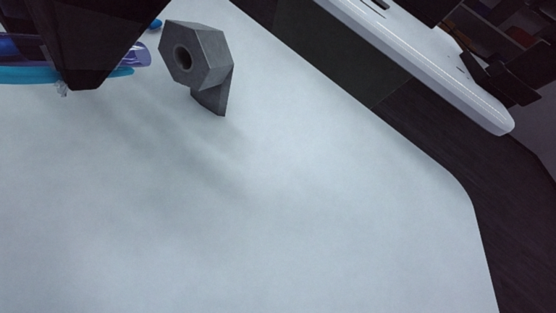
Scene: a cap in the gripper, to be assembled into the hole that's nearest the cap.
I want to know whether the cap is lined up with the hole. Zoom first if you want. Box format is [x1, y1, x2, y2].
[110, 0, 210, 100]
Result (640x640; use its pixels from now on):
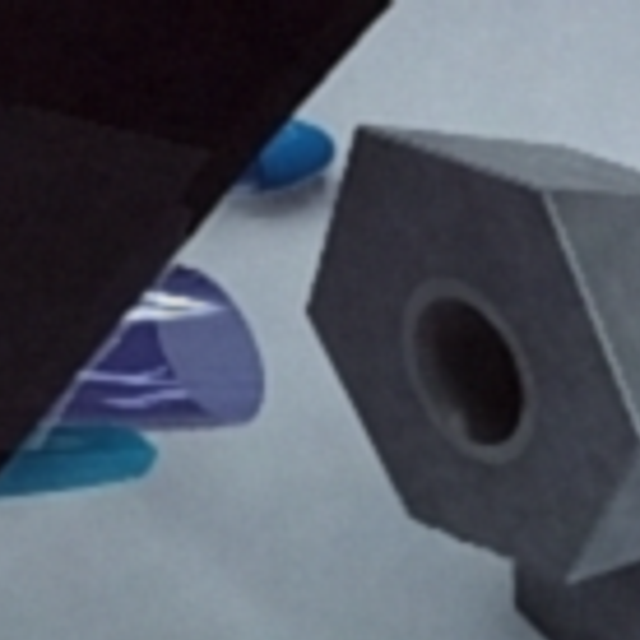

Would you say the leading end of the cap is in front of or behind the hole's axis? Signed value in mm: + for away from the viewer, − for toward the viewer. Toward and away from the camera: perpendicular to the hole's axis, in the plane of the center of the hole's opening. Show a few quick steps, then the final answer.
Leading end at (207, 349), hole at (468, 373)
Gap along the axis ≈ 20.0 mm
Pushed straight in, it lands at (401, 336)
Its miss has a component of 52.6 px away from the viewer
Scale that way ≈ 7.48 px/mm
Offset = 52.6 / 7.48 = 7.0 mm
So: 7.0

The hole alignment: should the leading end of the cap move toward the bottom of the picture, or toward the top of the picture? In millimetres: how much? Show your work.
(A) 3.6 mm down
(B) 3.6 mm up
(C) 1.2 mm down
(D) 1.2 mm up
Leading end at (207, 349), hole at (468, 373)
Gap along the axis ≈ 20.0 mm
Pushed straight in, it lands at (401, 336)
Its miss has a component of 44.7 px toward the top of the picture
Scale that way ≈ 12.3 px/mm
Offset = 44.7 / 12.3 = 3.6 mm
So: A

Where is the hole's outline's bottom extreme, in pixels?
(491, 445)

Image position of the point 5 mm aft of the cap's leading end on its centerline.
(147, 348)

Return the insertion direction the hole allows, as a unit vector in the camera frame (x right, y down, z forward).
[0.35, -0.53, 0.77]

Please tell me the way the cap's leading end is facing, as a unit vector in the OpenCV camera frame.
[0.32, -0.47, 0.82]

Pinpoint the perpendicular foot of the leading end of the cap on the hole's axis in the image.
(284, 393)

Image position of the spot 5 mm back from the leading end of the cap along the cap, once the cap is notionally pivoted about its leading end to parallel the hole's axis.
(148, 353)
